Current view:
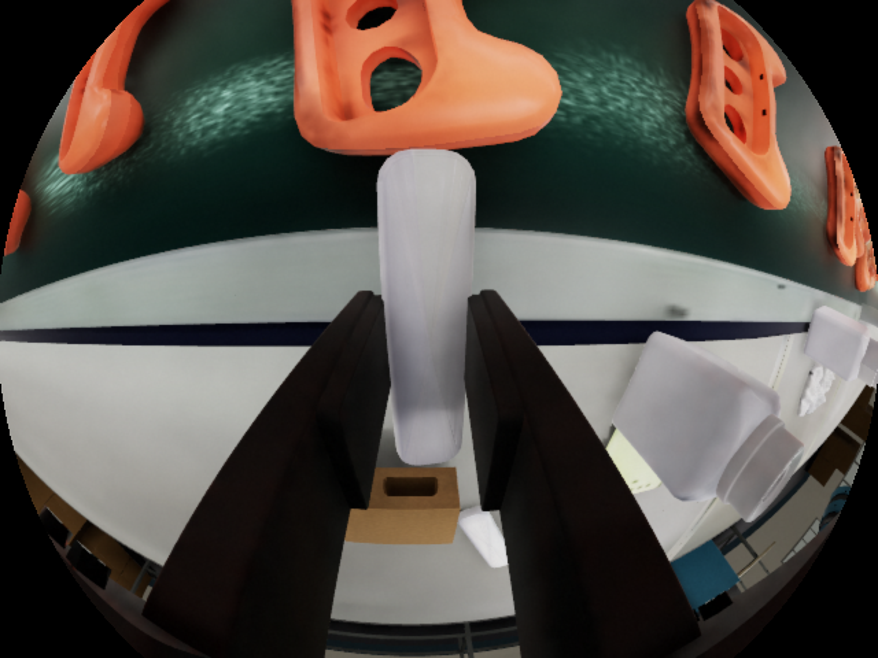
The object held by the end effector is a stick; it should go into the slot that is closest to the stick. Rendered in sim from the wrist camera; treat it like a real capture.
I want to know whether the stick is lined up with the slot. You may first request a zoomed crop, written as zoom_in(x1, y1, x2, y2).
zoom_in(250, 230, 620, 600)
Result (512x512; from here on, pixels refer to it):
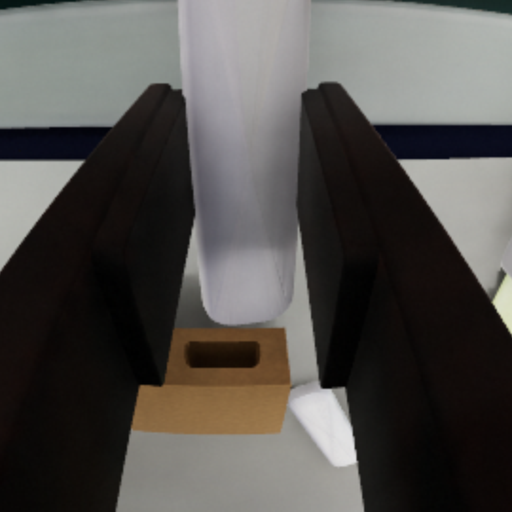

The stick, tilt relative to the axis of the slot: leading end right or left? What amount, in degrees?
0°
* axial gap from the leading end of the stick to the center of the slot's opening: 29.3 mm
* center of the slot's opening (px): (222, 354)
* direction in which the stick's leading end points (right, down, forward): [-0.01, 0.90, 0.44]

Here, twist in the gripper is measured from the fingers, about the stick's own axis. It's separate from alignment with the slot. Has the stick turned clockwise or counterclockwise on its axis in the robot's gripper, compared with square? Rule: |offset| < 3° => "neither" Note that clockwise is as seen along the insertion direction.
counterclockwise

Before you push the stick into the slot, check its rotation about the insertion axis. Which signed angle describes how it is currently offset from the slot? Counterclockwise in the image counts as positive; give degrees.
+7°

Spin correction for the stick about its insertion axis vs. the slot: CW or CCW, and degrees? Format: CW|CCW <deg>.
CW 7
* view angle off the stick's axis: 39°

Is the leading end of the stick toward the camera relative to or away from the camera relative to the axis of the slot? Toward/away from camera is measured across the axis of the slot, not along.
toward
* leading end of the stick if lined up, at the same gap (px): (216, 300)
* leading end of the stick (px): (248, 316)

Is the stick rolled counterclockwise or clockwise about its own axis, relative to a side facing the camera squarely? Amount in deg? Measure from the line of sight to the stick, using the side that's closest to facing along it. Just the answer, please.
counterclockwise, 8°
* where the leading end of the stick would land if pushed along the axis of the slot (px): (248, 367)

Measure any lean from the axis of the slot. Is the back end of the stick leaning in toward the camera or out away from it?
away

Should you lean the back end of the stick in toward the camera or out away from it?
toward
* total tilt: 7°
